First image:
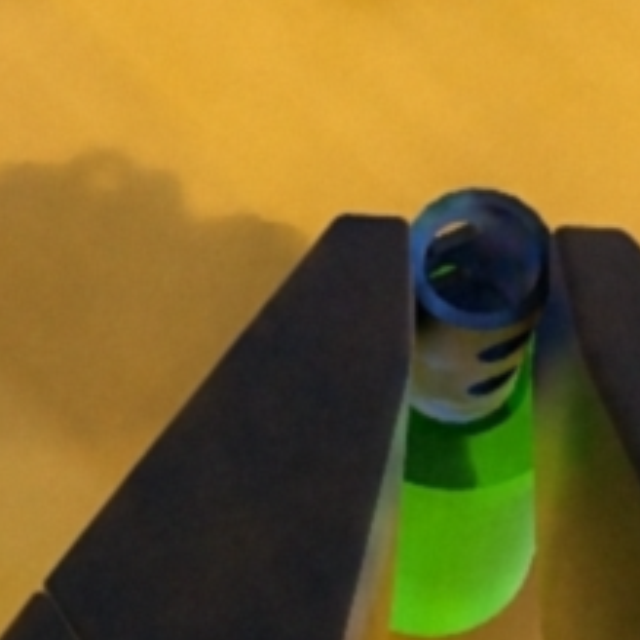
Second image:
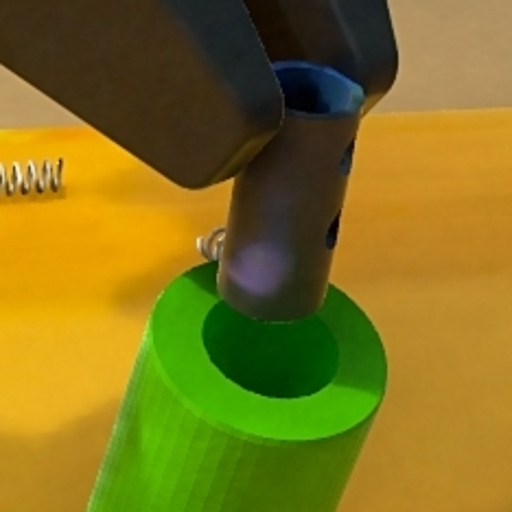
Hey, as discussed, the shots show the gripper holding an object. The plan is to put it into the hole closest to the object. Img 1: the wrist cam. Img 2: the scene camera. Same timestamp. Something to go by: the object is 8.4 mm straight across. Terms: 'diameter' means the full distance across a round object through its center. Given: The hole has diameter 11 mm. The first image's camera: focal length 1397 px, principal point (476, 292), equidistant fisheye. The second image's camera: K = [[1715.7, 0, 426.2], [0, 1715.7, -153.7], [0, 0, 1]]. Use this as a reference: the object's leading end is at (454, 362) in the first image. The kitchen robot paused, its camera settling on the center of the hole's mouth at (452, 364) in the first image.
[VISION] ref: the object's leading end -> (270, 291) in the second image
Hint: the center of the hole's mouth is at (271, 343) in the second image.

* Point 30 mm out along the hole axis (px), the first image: (491, 93)
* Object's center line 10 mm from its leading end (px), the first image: (467, 309)
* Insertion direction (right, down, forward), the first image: [-0.08, 0.51, 0.86]
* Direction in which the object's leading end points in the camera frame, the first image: [-0.09, 0.36, 0.93]
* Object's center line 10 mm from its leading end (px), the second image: (290, 181)
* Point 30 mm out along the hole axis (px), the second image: (386, 35)
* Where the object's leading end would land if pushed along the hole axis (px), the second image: (257, 327)
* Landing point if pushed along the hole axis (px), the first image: (450, 388)
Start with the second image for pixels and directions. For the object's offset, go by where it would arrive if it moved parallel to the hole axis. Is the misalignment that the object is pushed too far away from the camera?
Yes
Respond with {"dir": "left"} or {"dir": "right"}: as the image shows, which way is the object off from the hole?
{"dir": "left"}
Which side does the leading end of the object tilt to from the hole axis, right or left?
Right
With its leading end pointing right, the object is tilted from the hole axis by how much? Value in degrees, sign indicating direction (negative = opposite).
8.0
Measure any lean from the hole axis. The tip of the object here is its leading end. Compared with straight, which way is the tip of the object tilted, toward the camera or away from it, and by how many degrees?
Toward the camera, 4.6°
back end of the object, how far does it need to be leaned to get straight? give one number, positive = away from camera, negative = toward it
-4.6°
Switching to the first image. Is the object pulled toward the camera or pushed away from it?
pulled
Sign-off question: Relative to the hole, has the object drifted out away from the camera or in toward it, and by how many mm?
In toward the camera, 1.9 mm
